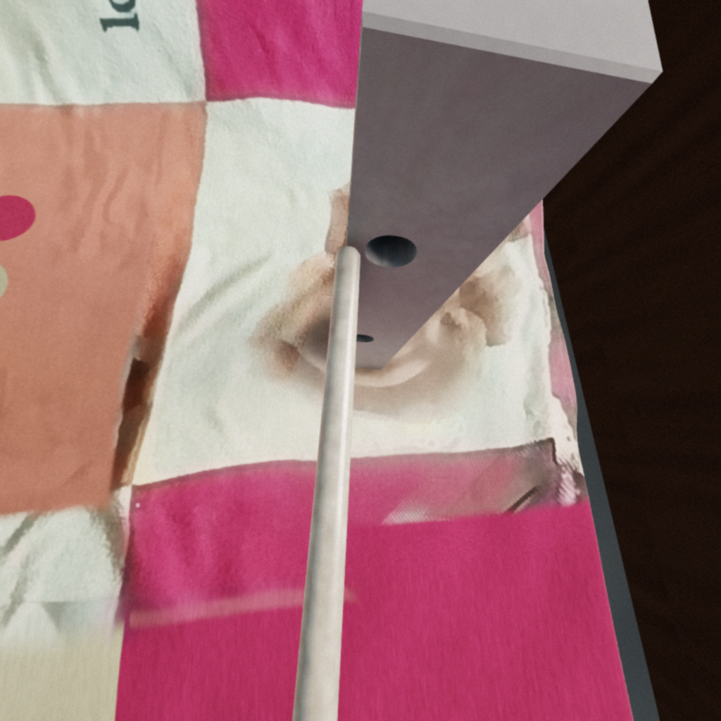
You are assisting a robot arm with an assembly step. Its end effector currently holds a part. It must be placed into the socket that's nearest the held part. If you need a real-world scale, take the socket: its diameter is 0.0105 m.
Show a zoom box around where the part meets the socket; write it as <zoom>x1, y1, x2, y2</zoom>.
<zoom>230, 200, 430, 400</zoom>
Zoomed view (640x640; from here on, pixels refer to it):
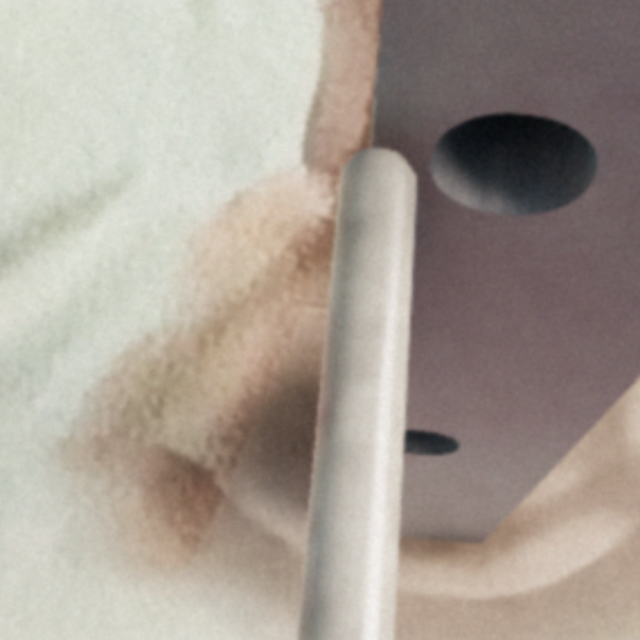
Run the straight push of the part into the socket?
No. Move the part 8.2 mm right and 2.3 mm away from the camera. Then guide it straight in.
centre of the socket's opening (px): [512, 168]
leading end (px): [379, 165]
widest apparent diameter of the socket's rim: 167 px
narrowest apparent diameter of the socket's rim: 101 px
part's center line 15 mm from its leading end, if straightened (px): [354, 399]
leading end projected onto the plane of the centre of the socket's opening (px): [383, 134]
